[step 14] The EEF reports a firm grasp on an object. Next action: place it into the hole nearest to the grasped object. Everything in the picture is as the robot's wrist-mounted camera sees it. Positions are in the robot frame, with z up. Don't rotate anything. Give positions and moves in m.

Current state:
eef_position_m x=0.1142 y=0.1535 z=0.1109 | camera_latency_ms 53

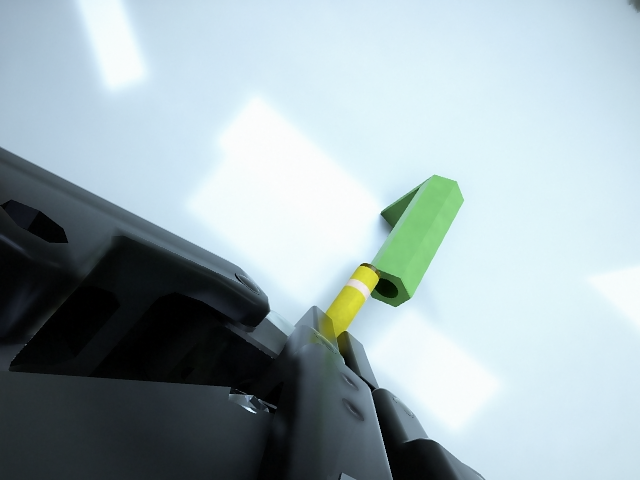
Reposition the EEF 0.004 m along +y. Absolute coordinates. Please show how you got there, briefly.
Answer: Now at x=0.1142 y=0.1535 z=0.1109
Move by x=0.0000 y=0.0040 z=0.0000
x: 0.1142 + 0.0000 = 0.1142
y: 0.1535 + 0.0040 = 0.1575
z: 0.1109 + 0.0000 = 0.1109
So: x=0.1142 y=0.1575 z=0.1109
